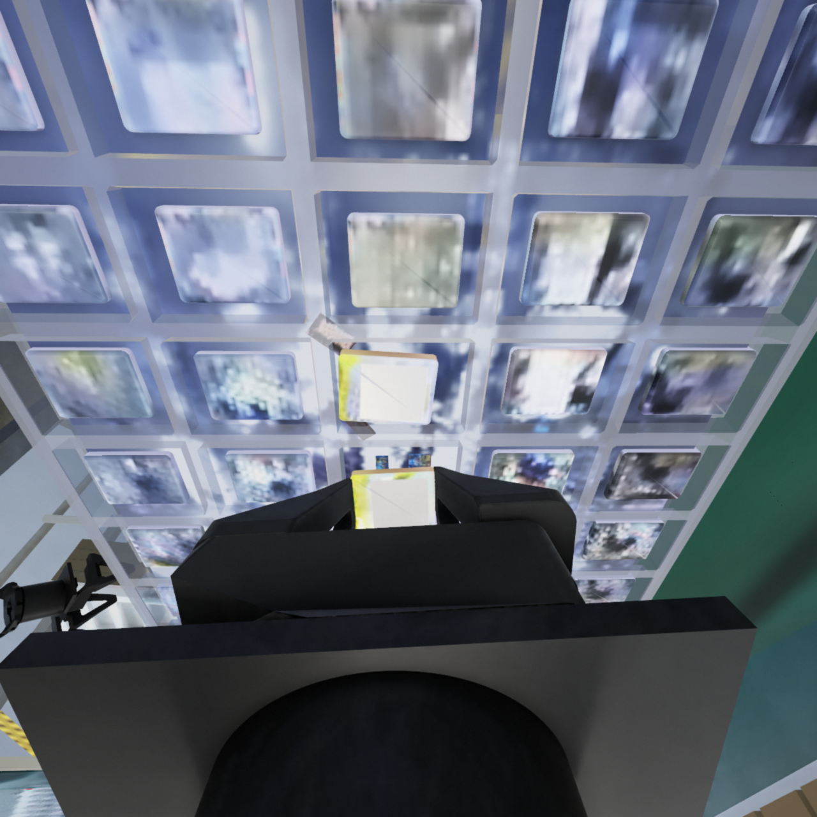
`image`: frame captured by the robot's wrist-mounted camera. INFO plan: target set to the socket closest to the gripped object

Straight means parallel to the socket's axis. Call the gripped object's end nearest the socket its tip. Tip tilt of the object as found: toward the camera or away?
As found, the tip is tilted 15.6° away from the camera.
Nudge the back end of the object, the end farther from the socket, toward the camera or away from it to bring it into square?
Away from it
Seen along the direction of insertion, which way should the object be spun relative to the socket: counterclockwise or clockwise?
It should be spun clockwise.
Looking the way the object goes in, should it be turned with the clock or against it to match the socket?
With it
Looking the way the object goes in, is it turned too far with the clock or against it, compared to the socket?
Against it
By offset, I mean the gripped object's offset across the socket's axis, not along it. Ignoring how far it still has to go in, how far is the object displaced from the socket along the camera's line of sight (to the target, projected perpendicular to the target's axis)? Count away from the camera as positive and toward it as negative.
+4 mm
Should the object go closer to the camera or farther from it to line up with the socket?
Closer
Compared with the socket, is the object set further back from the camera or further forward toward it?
Further back
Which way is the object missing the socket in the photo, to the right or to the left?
It's missing it to the left.
